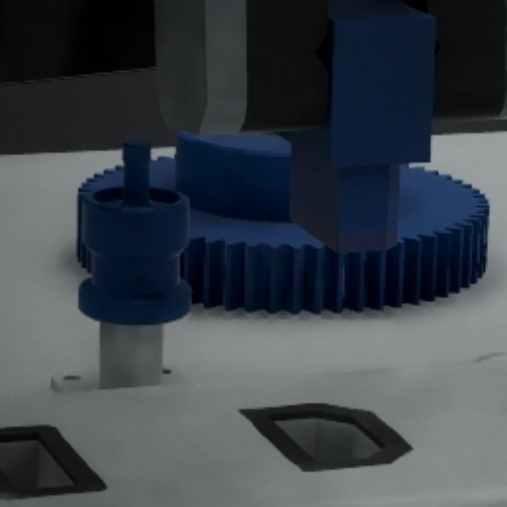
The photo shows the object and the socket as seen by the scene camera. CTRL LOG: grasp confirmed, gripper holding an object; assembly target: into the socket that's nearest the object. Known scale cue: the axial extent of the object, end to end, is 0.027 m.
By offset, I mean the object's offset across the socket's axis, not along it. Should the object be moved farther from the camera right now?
Yes
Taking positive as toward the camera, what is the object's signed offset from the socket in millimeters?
+3.3 mm
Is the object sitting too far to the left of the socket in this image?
No
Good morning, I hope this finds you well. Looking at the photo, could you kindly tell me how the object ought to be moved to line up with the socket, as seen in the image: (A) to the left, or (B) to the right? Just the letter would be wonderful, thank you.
A
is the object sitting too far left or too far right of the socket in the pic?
too far right
